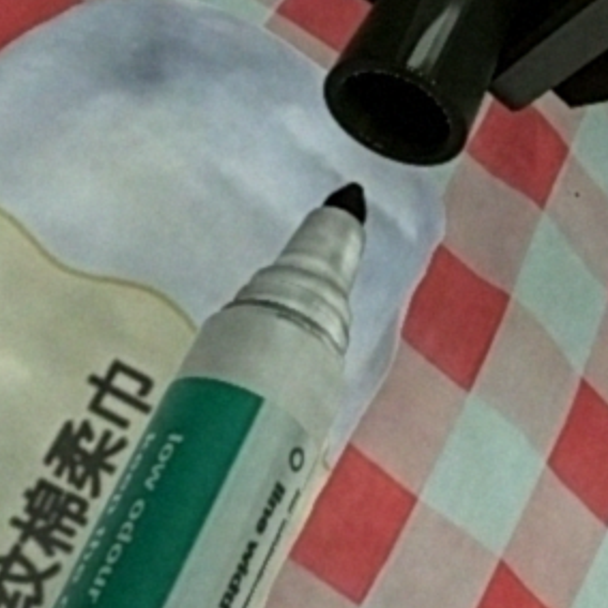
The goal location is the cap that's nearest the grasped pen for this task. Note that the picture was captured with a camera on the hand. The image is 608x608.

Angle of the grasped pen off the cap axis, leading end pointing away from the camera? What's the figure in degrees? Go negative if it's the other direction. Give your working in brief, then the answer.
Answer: If it were straight, the grasped pen would be seen about 56° from end-on
It's seen about 46° from end-on
Its back end leans 56 - 46 = 10° closer to the camera, so its leading end points farther from the camera
Answer: 10

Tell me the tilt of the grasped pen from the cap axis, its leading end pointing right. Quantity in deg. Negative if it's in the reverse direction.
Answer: -1

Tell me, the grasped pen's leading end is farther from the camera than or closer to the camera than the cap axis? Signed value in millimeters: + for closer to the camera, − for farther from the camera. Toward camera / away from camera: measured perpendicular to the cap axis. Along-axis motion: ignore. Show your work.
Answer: Leading end at [356, 187], cap at [393, 116]
Gap along the axis ≈ 4.4 mm
Pushed straight in, it lands at [369, 161]
Its miss has a component of 50.8 px farther from the camera
Scale that way ≈ 5.13 px/mm
Offset = 50.8 / 5.13 = 9.9 mm
Answer: -9.9
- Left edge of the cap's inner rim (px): [338, 88]
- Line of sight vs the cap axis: 50°
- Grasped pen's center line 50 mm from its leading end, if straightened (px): [159, 566]
